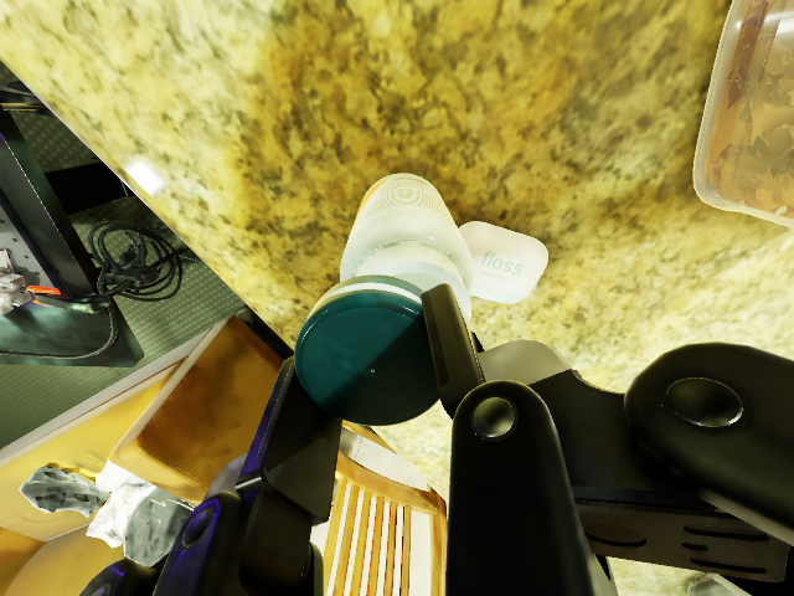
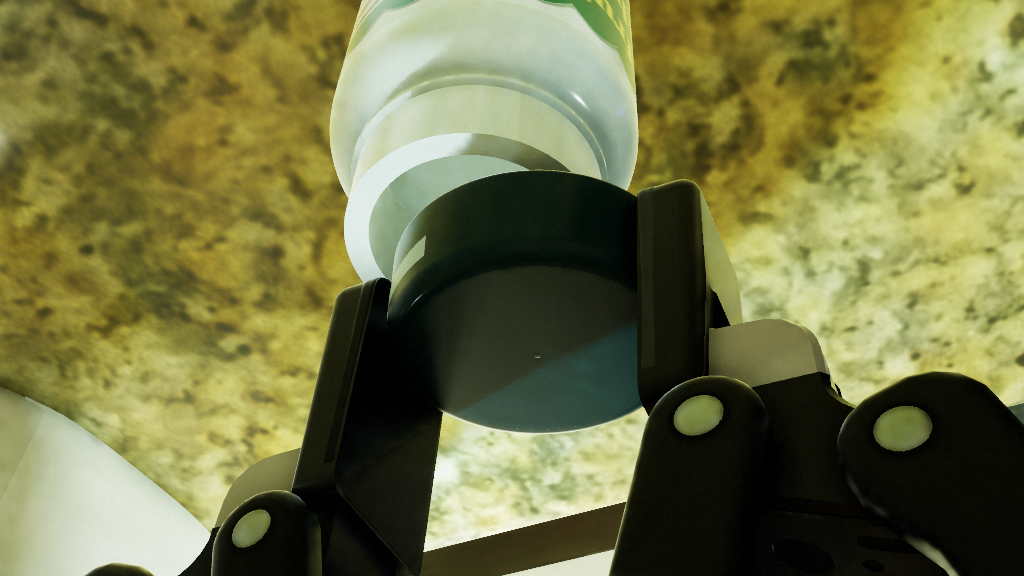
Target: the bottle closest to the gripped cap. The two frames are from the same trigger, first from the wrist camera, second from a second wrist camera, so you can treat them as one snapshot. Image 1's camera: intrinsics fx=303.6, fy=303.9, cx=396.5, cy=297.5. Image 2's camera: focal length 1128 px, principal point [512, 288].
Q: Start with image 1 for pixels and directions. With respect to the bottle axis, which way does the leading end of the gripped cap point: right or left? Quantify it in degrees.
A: 2° right
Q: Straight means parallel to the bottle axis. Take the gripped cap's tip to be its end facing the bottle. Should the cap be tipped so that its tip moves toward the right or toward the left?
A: Its tip should move toward the left.
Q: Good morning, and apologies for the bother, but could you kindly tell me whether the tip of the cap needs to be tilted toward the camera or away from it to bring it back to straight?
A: Toward
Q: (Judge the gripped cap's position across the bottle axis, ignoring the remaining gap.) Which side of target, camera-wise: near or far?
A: Far.
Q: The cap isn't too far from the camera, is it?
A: Yes, it is.
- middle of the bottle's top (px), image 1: [409, 317]
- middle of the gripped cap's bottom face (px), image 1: [377, 339]
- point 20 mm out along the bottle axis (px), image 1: [412, 363]
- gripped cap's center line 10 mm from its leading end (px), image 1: [374, 359]
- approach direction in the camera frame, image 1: [0.00, -0.53, 0.85]
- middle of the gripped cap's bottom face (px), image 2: [537, 273]
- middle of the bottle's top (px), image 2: [473, 242]
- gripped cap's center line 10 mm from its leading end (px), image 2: [537, 328]
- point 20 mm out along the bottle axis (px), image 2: [464, 336]
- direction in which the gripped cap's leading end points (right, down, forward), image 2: [0.02, -0.75, 0.66]
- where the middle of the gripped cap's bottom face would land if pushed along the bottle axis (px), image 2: [538, 238]
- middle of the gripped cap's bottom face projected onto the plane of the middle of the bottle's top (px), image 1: [379, 322]
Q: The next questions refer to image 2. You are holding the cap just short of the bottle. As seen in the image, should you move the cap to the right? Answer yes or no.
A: No
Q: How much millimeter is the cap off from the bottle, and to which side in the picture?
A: 9.5 mm to the right
